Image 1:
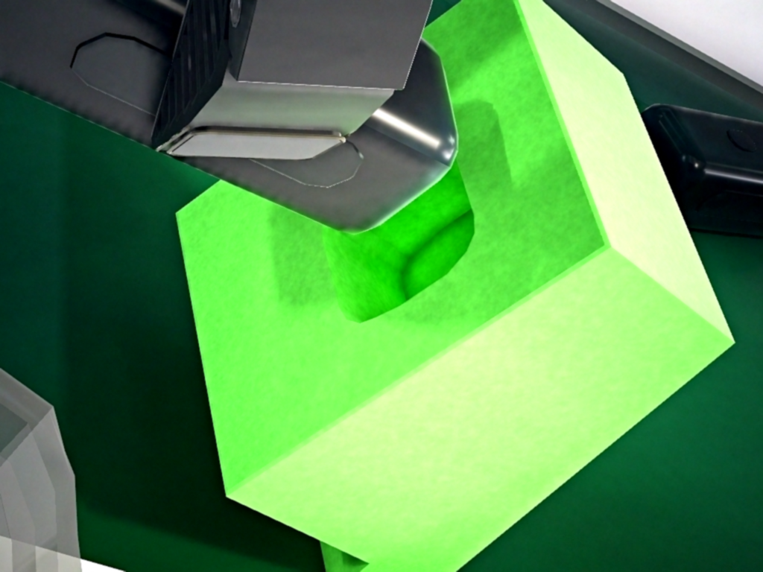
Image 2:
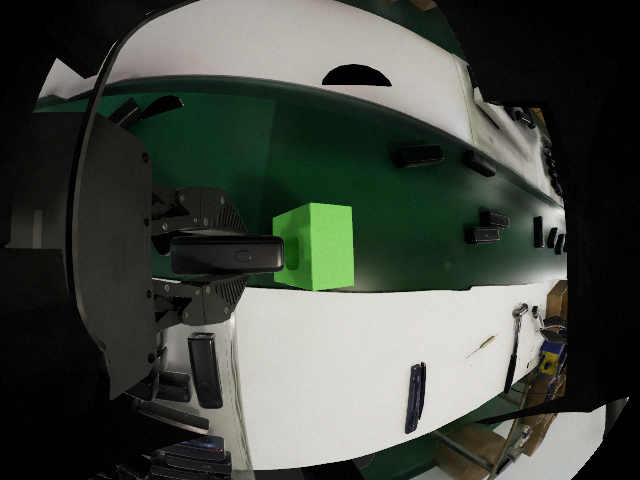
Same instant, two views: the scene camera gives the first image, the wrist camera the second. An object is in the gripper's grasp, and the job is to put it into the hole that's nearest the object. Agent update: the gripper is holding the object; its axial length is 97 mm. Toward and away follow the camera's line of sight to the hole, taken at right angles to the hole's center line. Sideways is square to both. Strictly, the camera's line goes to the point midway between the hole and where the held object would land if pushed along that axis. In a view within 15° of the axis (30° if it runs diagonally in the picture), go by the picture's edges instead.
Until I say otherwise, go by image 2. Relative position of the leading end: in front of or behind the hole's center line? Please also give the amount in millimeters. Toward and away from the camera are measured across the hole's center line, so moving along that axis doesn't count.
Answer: in front, 15 mm
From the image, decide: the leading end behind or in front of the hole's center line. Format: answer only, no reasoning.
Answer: in front
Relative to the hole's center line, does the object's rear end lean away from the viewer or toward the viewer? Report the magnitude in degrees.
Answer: away, 8.7°
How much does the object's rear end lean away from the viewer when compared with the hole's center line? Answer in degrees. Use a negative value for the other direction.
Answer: 8.7
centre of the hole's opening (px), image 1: (395, 227)
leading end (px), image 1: (403, 146)
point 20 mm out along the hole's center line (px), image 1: (330, 182)
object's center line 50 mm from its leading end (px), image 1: (191, 40)
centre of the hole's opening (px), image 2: (291, 252)
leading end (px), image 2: (281, 252)
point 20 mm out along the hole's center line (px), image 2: (272, 253)
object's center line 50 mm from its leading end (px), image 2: (226, 254)
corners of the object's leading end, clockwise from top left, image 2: (278, 237), (285, 238), (285, 270), (278, 266)
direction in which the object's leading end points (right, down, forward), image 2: [0.92, -0.01, 0.39]
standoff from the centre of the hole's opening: 17 mm
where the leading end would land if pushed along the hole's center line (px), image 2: (298, 252)
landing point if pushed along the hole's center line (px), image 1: (456, 185)
